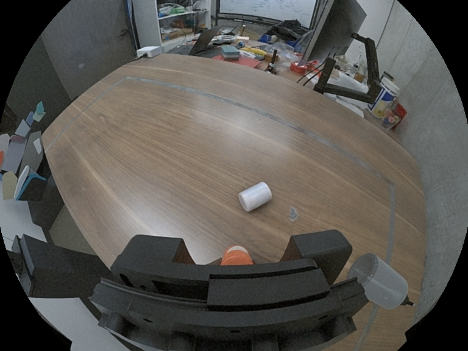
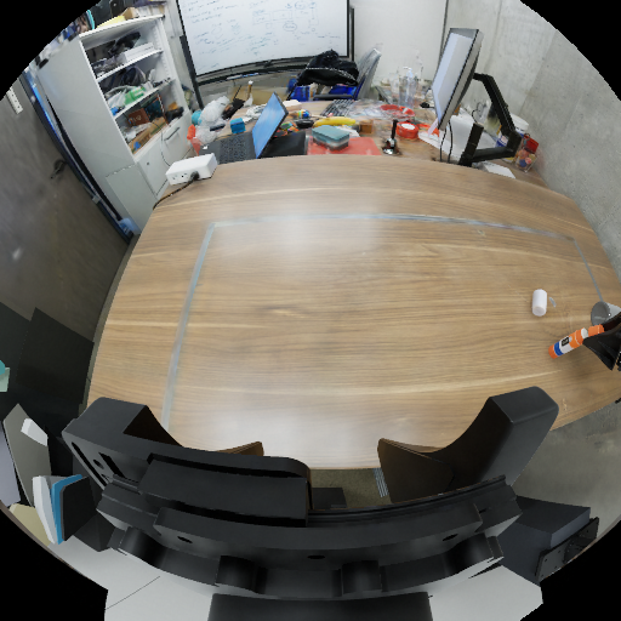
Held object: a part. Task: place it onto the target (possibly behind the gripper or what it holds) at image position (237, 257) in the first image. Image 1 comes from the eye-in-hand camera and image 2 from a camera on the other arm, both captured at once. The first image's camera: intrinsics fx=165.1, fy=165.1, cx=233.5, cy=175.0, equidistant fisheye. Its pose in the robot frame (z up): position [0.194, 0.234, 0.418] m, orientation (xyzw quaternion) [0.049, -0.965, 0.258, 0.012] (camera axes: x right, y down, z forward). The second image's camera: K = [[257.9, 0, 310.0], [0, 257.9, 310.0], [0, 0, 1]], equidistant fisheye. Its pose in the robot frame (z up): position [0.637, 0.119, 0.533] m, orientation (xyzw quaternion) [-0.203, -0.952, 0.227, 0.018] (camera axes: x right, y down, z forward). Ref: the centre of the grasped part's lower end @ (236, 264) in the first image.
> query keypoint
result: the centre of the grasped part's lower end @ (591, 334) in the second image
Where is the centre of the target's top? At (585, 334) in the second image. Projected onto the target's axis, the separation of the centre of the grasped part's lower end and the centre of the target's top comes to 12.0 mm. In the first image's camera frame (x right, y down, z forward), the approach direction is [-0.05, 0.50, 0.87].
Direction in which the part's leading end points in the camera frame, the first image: [0.02, 0.29, 0.96]
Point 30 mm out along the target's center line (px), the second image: (596, 327)
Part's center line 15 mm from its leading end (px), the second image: (597, 333)
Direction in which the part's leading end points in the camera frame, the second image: [0.01, 0.23, 0.97]
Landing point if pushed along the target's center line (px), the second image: (587, 337)
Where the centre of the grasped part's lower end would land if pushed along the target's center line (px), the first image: (236, 264)
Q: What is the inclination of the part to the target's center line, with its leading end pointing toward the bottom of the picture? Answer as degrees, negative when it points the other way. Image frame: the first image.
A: -13
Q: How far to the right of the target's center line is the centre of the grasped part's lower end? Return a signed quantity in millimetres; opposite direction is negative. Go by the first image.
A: -1.4
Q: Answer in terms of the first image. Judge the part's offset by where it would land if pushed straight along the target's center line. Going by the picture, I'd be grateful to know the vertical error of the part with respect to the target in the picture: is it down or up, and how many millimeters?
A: Down, 6.7 mm
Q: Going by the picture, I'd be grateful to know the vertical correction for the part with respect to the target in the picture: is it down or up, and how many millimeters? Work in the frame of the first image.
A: Up, 6.7 mm
